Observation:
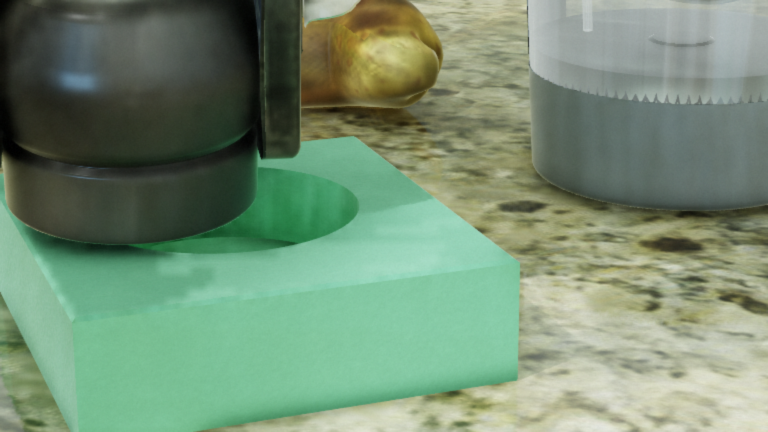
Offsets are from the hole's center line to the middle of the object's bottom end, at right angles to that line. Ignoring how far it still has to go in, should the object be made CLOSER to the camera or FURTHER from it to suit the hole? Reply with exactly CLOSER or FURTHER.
FURTHER
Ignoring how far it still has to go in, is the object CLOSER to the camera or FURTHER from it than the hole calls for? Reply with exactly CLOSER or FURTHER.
CLOSER
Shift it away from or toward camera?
Away
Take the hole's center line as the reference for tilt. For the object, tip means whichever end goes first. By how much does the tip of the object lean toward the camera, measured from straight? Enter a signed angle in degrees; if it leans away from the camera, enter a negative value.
-5°
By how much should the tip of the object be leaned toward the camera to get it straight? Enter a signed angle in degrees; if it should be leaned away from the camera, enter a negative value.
5°
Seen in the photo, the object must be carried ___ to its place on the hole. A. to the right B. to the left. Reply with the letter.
A
